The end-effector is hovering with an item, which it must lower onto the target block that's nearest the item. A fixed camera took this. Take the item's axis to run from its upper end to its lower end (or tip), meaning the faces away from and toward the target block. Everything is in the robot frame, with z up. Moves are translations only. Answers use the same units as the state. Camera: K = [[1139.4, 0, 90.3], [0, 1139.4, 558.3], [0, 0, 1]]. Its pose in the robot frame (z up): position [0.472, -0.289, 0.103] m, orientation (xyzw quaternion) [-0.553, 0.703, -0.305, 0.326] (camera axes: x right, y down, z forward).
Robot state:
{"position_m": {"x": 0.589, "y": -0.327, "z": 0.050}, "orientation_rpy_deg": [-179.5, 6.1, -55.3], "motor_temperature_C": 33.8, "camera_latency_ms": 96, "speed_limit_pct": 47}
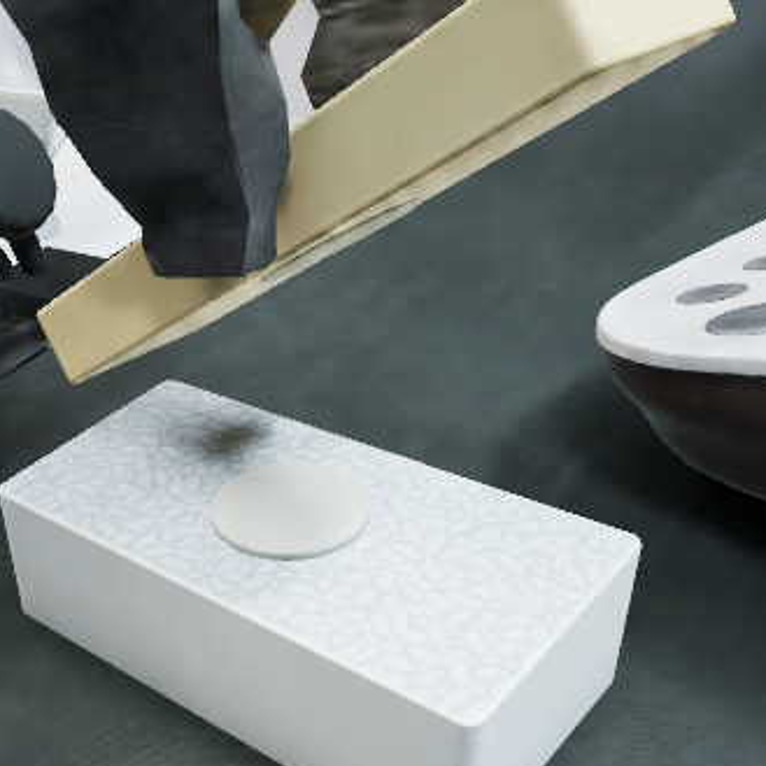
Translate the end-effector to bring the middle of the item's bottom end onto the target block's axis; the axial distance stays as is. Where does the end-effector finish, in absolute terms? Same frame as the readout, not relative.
{"x": 0.586, "y": -0.320, "z": 0.050}

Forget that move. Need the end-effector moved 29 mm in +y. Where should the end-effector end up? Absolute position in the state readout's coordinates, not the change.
{"x": 0.589, "y": -0.298, "z": 0.050}
